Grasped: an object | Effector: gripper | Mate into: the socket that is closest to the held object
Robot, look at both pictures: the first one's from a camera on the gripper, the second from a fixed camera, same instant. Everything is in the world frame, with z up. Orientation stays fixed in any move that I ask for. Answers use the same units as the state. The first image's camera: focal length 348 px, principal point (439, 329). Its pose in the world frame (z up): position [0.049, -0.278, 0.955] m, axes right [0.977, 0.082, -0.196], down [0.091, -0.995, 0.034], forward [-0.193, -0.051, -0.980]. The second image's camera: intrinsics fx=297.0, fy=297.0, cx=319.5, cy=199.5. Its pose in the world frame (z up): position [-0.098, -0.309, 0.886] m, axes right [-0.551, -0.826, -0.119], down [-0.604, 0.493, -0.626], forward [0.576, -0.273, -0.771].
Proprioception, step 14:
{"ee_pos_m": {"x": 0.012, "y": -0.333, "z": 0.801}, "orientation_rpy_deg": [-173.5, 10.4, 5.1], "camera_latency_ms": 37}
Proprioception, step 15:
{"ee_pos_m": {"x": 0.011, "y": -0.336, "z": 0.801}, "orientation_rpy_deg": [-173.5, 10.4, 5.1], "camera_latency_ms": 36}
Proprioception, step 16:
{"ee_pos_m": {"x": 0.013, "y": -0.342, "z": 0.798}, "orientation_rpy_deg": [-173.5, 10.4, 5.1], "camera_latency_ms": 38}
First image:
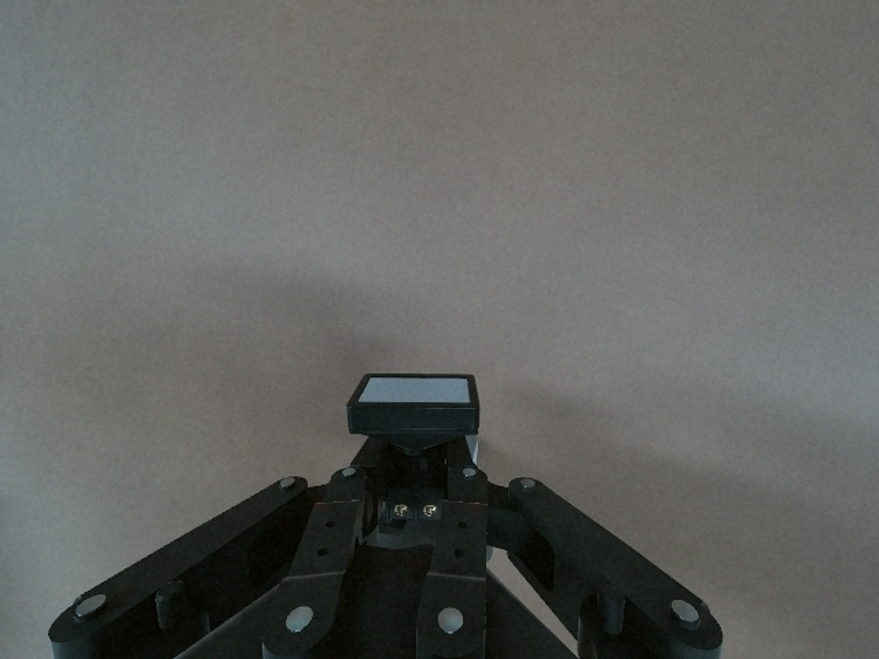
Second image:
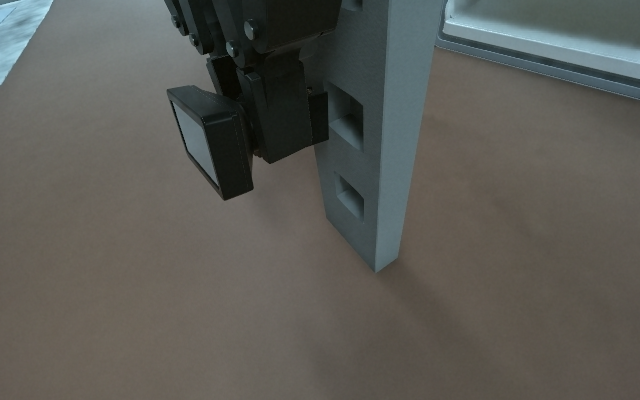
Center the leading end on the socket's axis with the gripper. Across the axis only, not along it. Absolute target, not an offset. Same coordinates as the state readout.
{"x": -0.005, "y": -0.342, "z": 0.801}
